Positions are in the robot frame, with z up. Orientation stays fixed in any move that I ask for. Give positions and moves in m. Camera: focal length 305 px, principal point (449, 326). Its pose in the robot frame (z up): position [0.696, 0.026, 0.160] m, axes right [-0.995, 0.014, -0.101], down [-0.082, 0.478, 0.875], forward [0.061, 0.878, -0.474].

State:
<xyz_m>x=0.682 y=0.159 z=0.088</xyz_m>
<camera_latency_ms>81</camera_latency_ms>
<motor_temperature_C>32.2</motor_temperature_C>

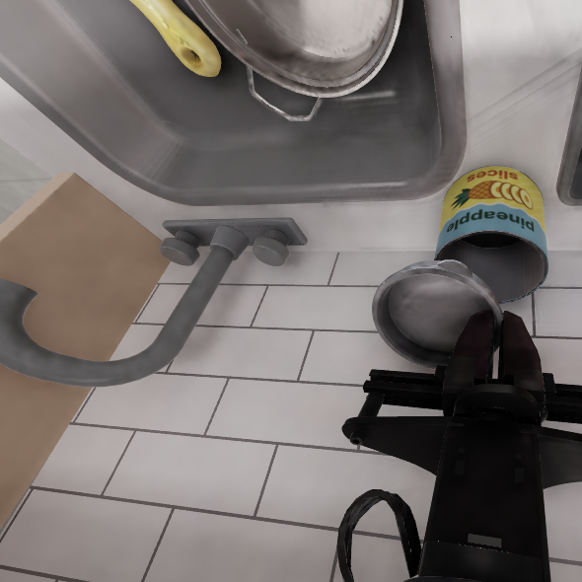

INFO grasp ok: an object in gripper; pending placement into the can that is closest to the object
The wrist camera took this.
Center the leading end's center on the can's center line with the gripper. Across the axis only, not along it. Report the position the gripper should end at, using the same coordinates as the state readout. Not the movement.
x=0.658 y=0.162 z=0.088
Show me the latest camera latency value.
81 ms
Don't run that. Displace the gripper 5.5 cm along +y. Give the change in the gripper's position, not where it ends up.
x=0.000 y=0.055 z=0.000
